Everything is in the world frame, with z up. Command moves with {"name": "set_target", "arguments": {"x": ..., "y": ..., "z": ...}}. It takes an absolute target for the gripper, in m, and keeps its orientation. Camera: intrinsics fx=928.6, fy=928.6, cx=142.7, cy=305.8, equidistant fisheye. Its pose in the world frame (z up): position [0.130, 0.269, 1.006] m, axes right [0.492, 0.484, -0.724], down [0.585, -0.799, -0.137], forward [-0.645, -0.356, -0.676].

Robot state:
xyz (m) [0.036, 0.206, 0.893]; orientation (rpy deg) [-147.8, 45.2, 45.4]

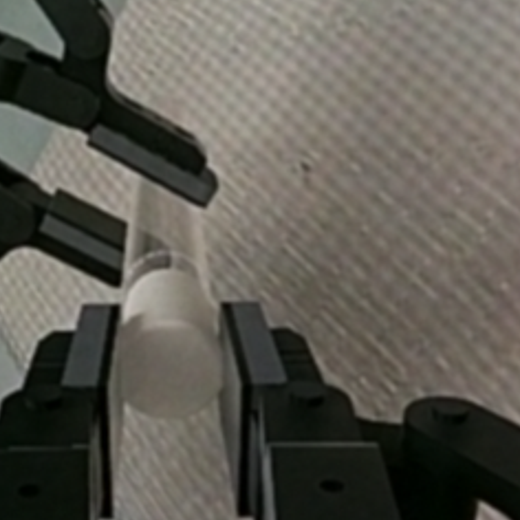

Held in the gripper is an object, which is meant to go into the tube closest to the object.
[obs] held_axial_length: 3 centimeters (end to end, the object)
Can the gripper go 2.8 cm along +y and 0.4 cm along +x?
{"name": "set_target", "arguments": {"x": 0.040, "y": 0.234, "z": 0.893}}
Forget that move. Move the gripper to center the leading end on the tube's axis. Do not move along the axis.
{"name": "set_target", "arguments": {"x": 0.038, "y": 0.200, "z": 0.890}}
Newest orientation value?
[-147.8, 45.2, 45.4]
